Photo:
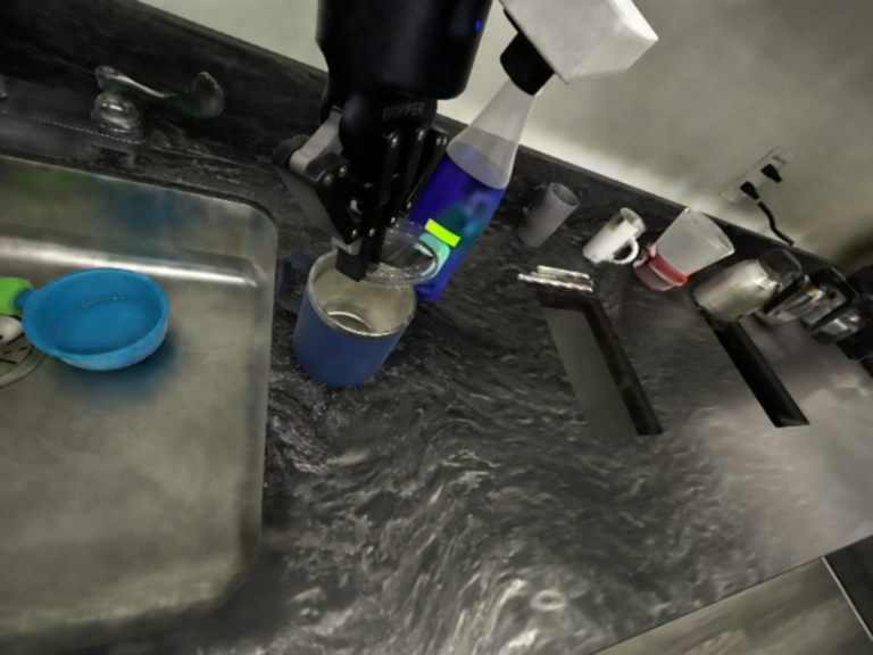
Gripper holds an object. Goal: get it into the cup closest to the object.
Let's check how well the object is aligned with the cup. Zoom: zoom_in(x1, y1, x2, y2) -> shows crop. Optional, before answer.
zoom_in(210, 200, 460, 450)
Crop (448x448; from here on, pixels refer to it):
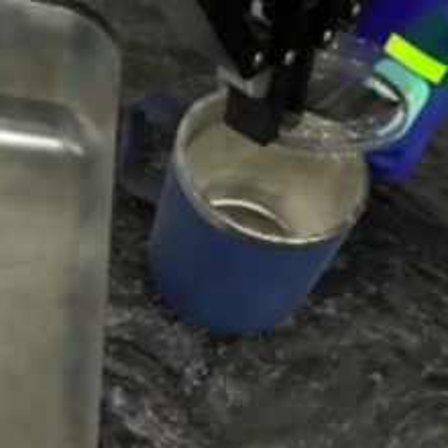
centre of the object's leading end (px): [319, 108]
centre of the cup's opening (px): [279, 158]
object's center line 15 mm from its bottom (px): [321, 78]
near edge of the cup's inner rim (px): [246, 226]
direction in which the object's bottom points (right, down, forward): [-0.16, 0.76, 0.64]
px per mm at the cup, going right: 2.2
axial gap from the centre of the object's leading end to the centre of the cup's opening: 18 mm
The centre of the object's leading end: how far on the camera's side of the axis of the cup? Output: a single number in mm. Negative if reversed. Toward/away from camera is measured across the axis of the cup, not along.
-22
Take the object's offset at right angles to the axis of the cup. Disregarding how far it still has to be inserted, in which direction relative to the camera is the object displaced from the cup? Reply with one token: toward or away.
away
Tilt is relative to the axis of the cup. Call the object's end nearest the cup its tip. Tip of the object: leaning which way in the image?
Right
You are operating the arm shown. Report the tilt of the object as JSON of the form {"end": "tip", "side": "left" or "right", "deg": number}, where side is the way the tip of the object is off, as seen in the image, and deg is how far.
{"end": "tip", "side": "right", "deg": 17}
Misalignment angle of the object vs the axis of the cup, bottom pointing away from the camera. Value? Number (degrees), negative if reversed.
-11
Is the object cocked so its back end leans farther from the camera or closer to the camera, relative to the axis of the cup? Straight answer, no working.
farther
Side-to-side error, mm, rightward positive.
7 mm
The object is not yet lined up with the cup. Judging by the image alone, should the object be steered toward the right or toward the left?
Toward the left
